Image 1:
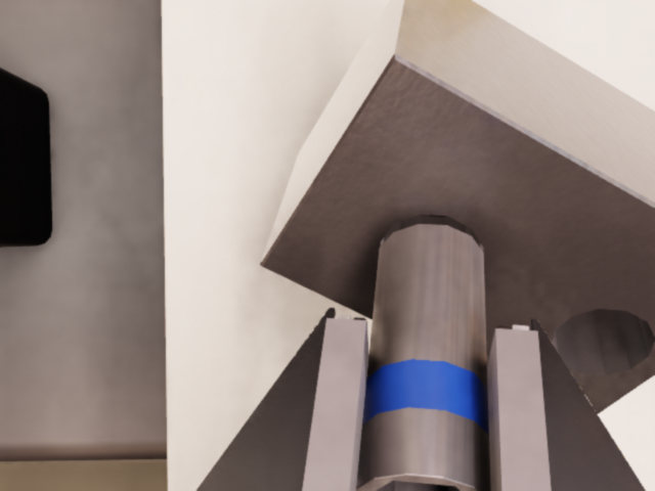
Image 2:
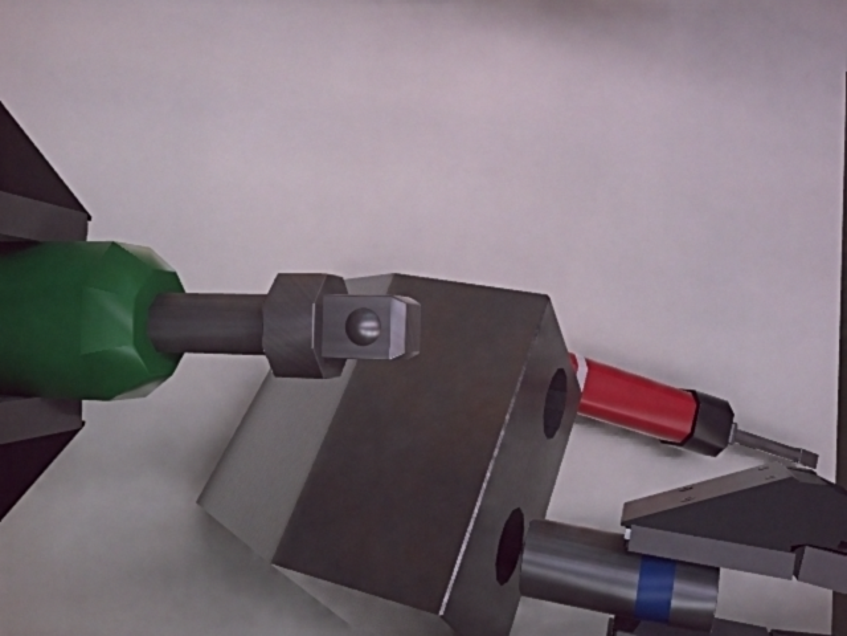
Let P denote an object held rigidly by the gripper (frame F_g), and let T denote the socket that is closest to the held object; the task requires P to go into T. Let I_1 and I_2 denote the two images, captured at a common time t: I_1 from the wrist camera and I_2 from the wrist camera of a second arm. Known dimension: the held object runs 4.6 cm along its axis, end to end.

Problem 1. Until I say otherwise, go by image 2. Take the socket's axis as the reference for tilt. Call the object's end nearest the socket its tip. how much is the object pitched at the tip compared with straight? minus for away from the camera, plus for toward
+9°
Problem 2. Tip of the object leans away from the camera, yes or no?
No
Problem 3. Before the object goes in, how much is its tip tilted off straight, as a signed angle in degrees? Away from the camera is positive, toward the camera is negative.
-9°
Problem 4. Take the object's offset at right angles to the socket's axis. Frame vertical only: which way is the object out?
Toward the bottom
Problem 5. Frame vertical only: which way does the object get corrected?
Toward the top
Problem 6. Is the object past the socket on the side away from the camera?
No
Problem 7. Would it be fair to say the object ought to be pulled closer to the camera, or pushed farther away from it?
pushed
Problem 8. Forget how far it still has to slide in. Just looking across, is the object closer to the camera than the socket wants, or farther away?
closer
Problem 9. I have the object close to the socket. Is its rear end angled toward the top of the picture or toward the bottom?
Top
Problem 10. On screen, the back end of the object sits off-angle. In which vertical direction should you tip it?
Down
